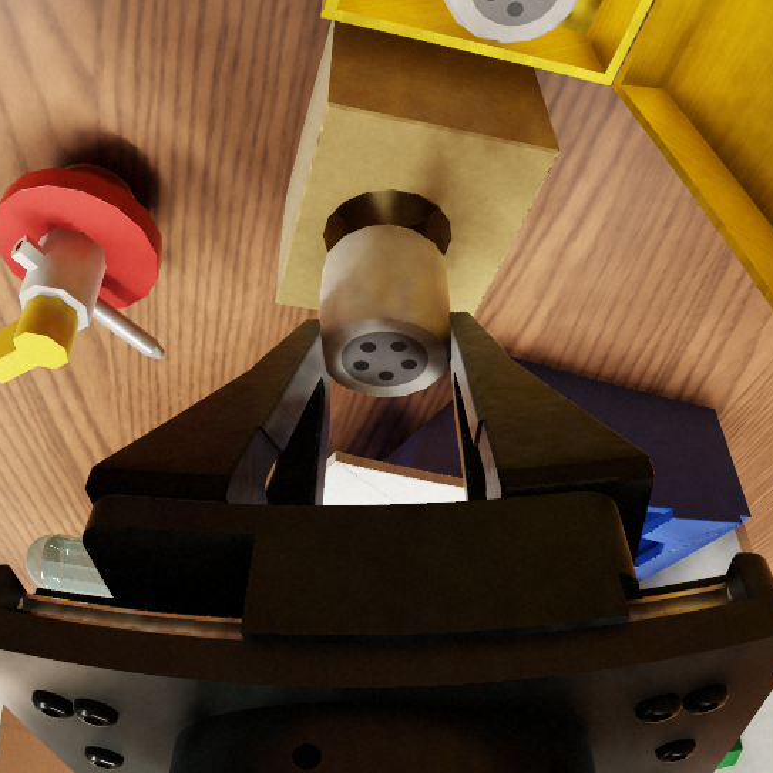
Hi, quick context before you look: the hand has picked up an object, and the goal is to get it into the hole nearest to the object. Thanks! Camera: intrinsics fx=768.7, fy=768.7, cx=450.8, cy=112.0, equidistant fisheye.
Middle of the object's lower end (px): [385, 266]
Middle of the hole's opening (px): [387, 237]
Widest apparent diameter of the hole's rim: 129 px
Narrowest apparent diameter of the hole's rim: 90 px
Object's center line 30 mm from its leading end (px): [384, 360]
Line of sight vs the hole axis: 45 degrees
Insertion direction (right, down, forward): [-0.09, -0.59, 0.80]
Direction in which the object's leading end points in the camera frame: [-0.06, -0.52, 0.85]
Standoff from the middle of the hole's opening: 3.1 mm
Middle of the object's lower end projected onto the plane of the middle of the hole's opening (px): [385, 257]

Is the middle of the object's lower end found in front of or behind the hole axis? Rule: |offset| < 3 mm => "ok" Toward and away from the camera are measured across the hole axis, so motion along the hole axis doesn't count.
Behind

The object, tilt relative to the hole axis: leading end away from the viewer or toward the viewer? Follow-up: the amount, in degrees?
Away, 4 degrees

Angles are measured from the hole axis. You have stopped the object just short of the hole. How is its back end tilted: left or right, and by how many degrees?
Left, 2°

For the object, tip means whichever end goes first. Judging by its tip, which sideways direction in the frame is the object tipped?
Right
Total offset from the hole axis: 7.2 mm
